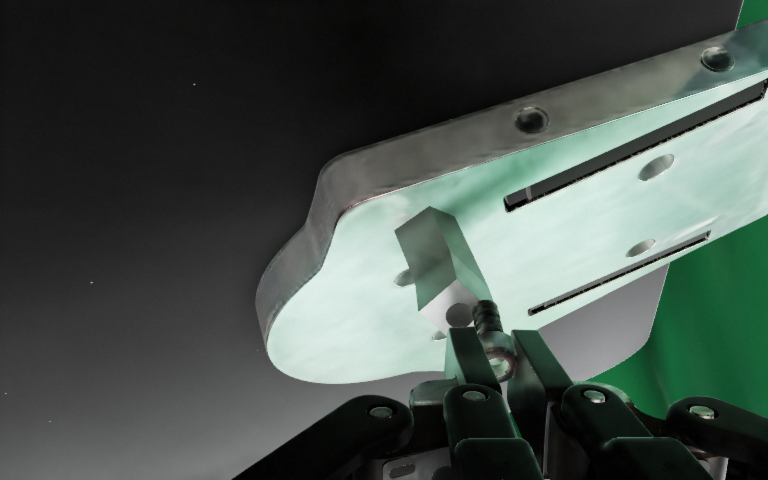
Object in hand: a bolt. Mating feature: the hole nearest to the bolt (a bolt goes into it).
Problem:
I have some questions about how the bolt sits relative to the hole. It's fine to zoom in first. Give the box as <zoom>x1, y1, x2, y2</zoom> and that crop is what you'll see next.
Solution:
<zoom>430, 270, 550, 390</zoom>
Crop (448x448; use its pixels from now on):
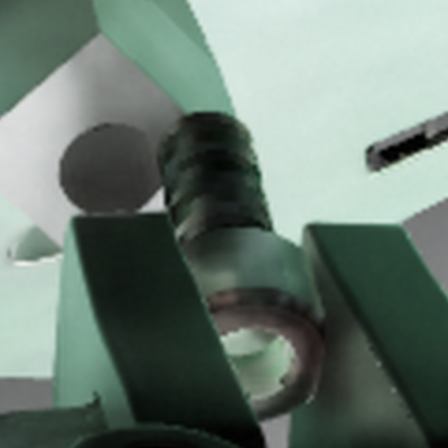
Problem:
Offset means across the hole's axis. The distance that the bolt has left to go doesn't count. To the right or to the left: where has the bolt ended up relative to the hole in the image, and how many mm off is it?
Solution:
To the right, 7.4 mm
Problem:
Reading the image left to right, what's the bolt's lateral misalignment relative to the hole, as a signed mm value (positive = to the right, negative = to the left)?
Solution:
+7.4 mm
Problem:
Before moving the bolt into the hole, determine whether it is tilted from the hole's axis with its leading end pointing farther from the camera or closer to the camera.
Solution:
closer
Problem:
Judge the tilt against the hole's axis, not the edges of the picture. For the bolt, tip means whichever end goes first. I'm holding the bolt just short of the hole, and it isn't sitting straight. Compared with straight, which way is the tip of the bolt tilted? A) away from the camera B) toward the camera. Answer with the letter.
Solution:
B
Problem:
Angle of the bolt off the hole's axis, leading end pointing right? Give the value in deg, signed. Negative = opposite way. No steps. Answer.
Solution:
3
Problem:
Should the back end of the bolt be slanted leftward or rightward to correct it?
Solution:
It should be slanted rightward.
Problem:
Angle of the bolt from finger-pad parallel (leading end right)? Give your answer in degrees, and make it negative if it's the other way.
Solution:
2
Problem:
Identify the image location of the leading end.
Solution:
(205, 150)
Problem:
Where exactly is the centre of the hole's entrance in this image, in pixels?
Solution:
(111, 170)
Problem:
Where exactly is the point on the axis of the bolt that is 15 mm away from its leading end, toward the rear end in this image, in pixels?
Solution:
(231, 278)
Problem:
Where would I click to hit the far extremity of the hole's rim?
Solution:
(124, 215)
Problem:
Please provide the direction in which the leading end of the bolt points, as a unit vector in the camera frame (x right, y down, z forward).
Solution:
[0.02, -0.51, 0.86]
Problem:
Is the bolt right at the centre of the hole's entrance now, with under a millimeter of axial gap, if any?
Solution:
yes
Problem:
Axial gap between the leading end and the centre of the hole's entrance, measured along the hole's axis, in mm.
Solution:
0.8 mm
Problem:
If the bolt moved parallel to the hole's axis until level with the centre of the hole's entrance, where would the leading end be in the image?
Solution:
(203, 145)
